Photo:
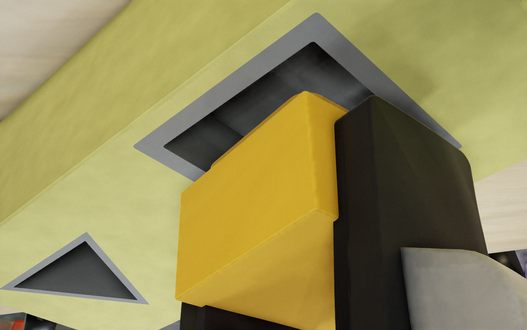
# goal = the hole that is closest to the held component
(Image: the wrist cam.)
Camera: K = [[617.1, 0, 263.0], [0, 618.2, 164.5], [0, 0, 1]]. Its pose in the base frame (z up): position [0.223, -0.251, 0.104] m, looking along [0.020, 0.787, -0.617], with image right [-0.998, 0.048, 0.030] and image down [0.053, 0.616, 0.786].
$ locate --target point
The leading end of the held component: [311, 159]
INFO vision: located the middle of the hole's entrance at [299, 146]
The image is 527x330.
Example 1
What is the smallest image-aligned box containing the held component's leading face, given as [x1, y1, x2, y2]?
[203, 84, 422, 216]

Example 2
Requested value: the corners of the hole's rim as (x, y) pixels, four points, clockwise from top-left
[162, 146], [313, 40], [434, 146], [290, 221]

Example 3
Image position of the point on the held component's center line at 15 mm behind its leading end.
[318, 236]

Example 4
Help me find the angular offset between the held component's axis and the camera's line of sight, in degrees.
54

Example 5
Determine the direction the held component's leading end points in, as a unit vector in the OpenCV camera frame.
[-0.03, -0.81, 0.59]

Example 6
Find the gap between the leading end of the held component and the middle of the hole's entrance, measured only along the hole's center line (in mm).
1.2

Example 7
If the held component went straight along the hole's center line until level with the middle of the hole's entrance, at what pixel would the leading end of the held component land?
[310, 153]

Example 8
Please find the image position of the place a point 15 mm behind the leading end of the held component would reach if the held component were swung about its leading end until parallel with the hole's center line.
[318, 234]

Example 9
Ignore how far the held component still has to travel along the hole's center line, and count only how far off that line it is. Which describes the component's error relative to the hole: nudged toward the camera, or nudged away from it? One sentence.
It's nudged away from the camera.

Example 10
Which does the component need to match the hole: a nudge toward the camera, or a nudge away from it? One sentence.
It needs a nudge toward the camera.

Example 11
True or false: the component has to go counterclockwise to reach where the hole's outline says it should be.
False.

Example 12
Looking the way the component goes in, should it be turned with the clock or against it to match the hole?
With it

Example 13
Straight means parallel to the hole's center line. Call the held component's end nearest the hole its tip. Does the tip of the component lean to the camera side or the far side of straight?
It leans to the camera side, by 2°.

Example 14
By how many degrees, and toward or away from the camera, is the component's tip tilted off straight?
2 degrees, toward the camera.

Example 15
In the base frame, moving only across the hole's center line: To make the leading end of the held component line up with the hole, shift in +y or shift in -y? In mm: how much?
2.1 mm -y

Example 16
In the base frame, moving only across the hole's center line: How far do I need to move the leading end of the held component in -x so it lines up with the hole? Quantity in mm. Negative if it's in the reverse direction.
-1.9

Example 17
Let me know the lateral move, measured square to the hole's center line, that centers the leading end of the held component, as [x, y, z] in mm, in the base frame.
[1.9, -2.1, 0.0]

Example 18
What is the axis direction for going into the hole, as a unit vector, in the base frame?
[0.00, 0.00, -1.00]

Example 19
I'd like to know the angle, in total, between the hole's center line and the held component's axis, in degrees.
2
